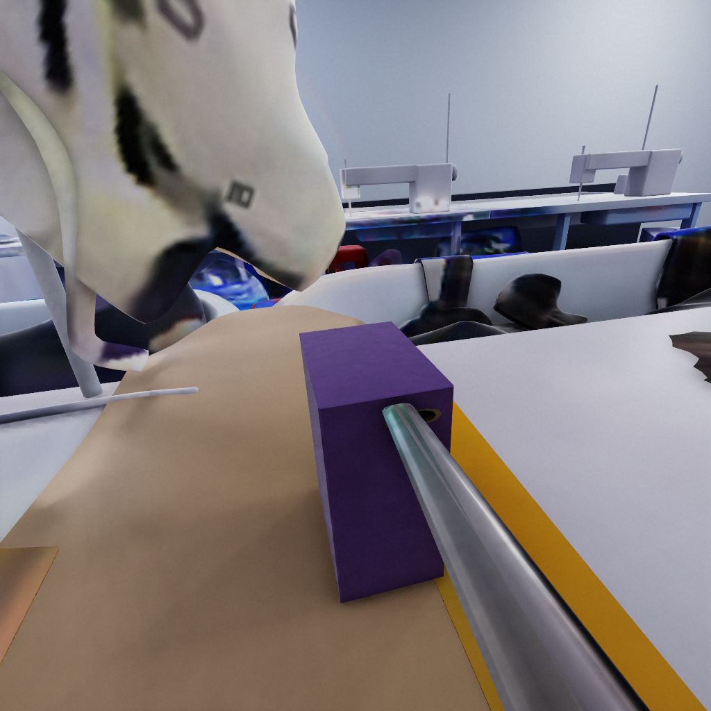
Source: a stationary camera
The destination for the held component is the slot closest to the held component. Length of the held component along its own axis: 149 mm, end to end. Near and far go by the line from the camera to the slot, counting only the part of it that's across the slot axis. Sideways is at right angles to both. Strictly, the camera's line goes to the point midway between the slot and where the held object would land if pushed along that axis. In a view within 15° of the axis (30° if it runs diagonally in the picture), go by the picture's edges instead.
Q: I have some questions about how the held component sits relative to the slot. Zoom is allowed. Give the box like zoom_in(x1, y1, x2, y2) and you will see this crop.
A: zoom_in(320, 380, 530, 590)
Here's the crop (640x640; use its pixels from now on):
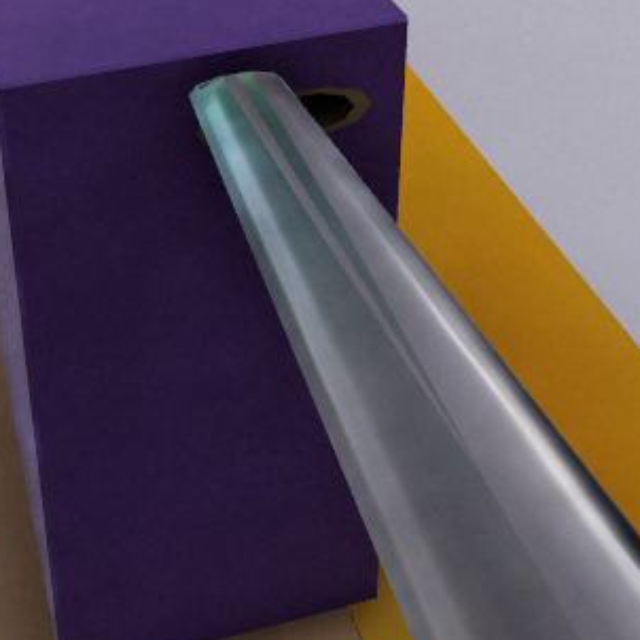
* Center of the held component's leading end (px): [232, 82]
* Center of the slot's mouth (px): [284, 118]
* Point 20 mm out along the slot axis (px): [387, 274]
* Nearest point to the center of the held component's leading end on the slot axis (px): [292, 129]
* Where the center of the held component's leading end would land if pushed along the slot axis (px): [226, 71]
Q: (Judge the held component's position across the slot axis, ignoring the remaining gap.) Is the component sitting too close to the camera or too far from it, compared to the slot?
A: Too close
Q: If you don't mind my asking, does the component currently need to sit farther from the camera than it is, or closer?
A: farther
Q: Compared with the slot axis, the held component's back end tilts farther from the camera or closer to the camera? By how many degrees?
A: 0°
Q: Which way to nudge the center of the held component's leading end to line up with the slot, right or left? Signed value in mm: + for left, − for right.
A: -2
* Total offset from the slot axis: 8 mm
